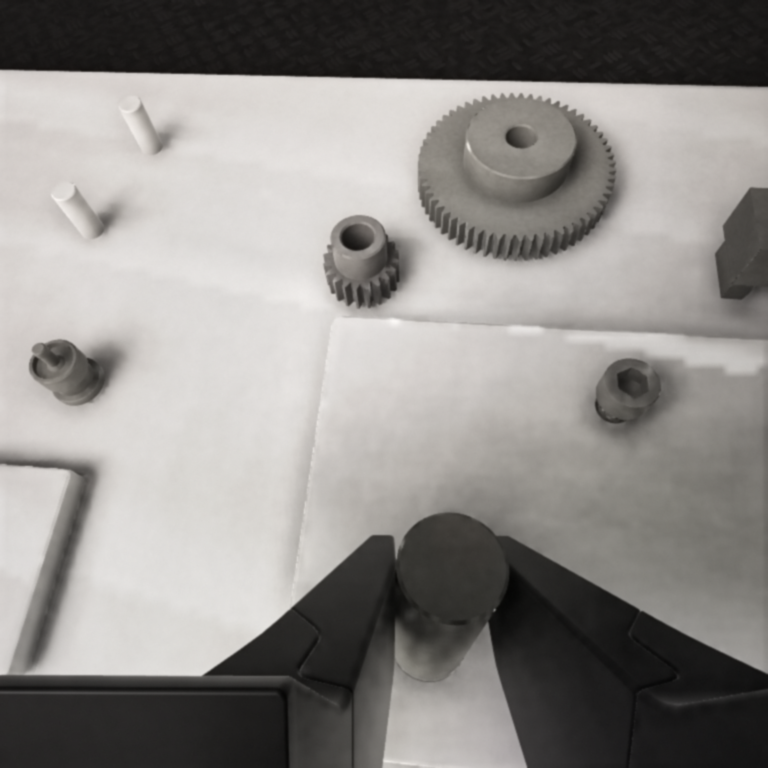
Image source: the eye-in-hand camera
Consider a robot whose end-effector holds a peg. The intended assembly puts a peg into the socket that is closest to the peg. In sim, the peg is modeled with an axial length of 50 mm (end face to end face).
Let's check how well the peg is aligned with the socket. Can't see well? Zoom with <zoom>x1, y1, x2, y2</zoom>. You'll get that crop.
<zoom>320, 530, 530, 740</zoom>
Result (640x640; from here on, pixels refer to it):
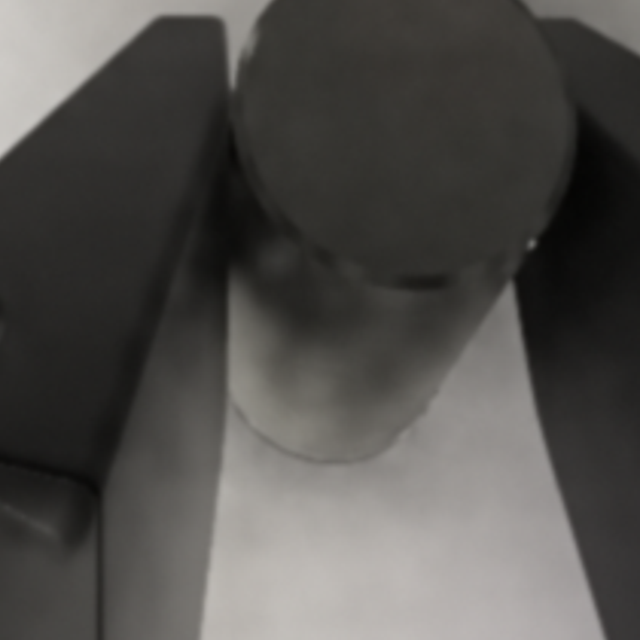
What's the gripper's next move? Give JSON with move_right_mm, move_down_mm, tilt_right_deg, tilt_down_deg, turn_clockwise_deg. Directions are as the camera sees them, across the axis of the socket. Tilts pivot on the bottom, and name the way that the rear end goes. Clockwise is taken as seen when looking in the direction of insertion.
{"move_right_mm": 0.2, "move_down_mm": -0.1, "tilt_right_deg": -3, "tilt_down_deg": 10, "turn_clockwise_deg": 0}
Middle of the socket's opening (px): [330, 330]
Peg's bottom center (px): [329, 329]
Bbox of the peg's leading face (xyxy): [213, 210, 445, 457]
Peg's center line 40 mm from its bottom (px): [385, 164]
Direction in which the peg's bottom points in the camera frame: [-0.01, 0.56, 0.83]
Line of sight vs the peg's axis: 12.0°
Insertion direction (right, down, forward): [0.05, 0.42, 0.91]
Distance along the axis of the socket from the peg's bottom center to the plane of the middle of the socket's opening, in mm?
Unclear from nearly end-on: about 0 to 13 mm. A look from the side would settle it.
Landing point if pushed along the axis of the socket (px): [327, 331]
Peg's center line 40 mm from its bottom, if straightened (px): [344, 306]
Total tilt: 10.2°
